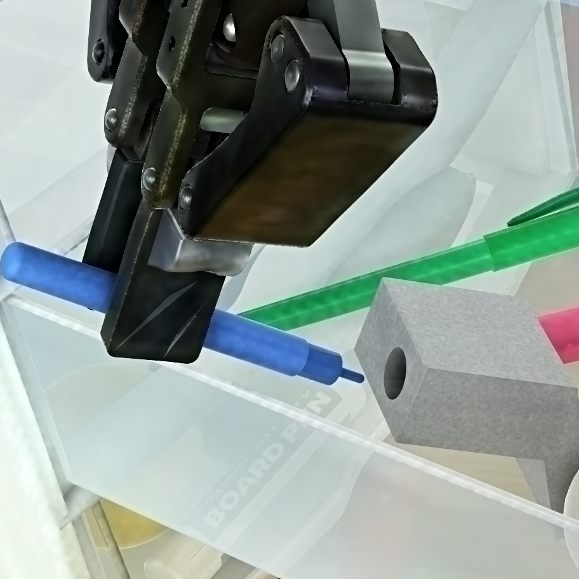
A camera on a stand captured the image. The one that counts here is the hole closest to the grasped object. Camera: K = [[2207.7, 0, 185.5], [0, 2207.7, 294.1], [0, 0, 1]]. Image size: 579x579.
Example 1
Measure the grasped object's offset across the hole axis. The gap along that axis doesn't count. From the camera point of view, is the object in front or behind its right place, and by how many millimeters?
Behind, 1 mm
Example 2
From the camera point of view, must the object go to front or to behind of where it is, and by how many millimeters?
To front, 1 mm
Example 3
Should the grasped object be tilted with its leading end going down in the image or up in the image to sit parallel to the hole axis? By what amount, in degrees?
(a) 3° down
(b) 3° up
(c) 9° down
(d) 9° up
d
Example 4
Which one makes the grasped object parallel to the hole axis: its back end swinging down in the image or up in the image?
Down
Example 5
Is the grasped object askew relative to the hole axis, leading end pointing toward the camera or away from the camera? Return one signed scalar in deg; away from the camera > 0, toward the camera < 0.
+13
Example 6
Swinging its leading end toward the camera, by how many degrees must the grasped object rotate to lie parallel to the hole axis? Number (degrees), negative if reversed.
+13
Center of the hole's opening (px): [395, 373]
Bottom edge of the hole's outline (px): [391, 399]
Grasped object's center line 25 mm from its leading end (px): [279, 351]
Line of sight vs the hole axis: 66°
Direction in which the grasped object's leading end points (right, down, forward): [0.82, 0.28, 0.51]
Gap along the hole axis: 7 mm
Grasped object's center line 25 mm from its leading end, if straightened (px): [265, 366]
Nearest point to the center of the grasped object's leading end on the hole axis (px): [367, 369]
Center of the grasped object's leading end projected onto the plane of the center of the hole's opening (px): [391, 383]
